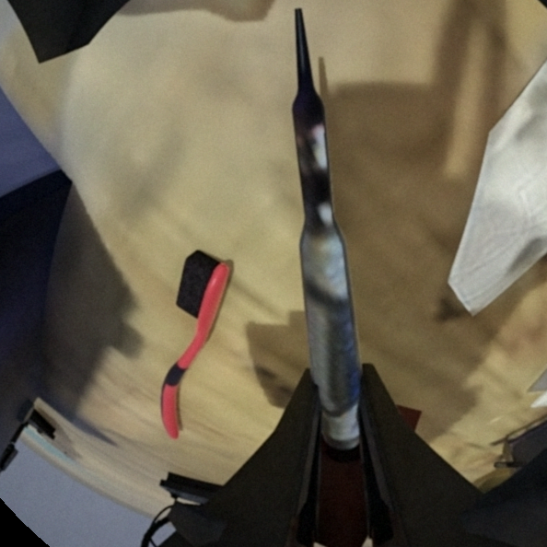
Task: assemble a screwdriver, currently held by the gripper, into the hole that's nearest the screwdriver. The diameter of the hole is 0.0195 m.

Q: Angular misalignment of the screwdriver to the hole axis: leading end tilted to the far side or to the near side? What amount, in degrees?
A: 0°

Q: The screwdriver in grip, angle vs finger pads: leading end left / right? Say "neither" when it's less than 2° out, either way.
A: Right

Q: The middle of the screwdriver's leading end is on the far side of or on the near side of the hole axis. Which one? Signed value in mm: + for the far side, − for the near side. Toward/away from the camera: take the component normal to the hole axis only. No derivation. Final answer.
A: +4.5

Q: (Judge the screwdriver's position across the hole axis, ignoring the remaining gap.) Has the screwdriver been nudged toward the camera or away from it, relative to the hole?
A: Away from it
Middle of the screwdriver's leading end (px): (343, 433)
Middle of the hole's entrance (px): (345, 442)
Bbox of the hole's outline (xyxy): [322, 423, 368, 462]
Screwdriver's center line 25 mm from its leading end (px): (340, 406)
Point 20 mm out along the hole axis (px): (343, 423)
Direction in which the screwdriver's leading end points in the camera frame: [0.09, 0.91, 0.39]
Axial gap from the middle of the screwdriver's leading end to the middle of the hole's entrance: 1.1 mm
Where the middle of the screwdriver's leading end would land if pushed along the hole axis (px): (343, 434)
